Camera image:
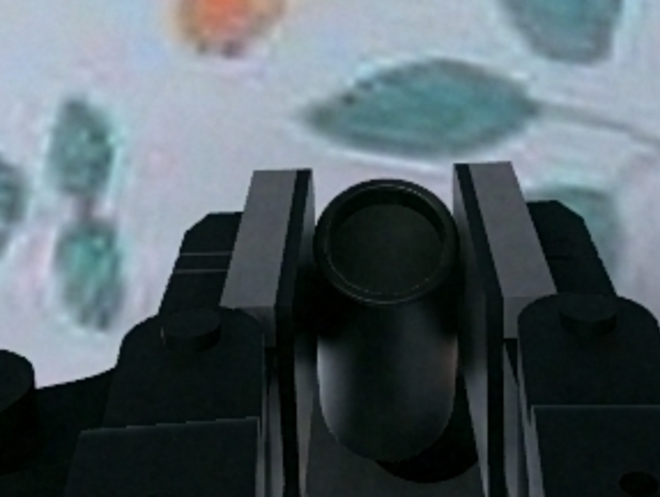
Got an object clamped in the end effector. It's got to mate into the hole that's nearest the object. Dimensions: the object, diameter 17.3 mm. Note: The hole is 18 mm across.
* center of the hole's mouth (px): x=425, y=420
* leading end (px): x=387, y=396
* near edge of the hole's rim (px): x=424, y=482
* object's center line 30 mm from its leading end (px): x=386, y=281
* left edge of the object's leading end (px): x=321, y=394
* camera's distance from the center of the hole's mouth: 18.9 cm
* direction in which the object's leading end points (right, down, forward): [-0.01, 0.69, 0.73]
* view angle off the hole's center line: 31.9°
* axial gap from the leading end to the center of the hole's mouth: 8.2 mm
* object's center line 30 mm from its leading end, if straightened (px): x=390, y=248
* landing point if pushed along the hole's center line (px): x=386, y=431
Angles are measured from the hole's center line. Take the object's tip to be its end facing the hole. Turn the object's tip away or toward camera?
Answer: toward
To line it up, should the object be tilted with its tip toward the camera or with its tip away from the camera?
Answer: Tilt it 8.4° with its tip toward the camera.
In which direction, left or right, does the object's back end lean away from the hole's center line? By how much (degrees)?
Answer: left, 0.4°
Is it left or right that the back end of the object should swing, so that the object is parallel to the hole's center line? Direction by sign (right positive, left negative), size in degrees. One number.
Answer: 0.4
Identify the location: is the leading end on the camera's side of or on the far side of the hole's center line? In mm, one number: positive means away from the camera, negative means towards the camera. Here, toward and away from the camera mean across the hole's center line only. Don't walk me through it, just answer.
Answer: -1.9
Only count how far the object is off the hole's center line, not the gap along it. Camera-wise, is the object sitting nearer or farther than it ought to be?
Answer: nearer
